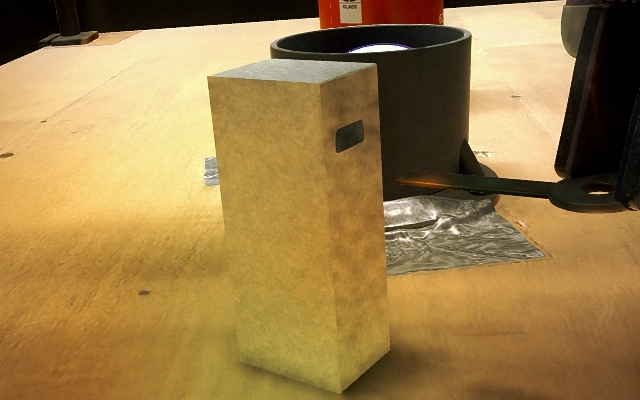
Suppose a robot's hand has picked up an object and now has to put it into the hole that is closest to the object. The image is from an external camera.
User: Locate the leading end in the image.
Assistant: (402, 176)

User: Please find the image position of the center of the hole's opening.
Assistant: (349, 136)

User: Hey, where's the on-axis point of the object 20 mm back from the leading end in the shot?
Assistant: (482, 182)

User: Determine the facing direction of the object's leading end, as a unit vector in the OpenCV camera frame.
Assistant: [-0.82, -0.08, 0.56]

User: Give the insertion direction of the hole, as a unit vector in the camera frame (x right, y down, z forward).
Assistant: [-0.81, -0.14, 0.56]

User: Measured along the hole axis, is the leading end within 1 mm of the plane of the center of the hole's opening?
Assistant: no

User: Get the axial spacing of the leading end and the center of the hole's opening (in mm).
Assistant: 12 mm

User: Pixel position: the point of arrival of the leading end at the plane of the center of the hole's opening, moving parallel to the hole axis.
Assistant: (358, 170)

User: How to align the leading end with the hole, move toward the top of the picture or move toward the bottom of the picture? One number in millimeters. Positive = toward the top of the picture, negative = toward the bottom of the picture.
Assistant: 8

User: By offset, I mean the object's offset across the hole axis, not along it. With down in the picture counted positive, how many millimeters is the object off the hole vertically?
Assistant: 8 mm

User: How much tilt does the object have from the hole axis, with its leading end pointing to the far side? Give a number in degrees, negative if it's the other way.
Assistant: 0

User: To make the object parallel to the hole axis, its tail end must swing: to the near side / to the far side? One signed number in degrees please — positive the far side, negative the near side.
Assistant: 0

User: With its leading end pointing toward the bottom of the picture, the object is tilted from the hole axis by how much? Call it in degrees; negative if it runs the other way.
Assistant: 3

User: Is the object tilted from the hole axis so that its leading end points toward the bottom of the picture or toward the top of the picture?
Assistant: down

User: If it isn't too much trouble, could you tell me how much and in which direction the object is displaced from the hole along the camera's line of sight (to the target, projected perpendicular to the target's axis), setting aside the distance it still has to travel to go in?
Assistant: 6 mm away from the camera
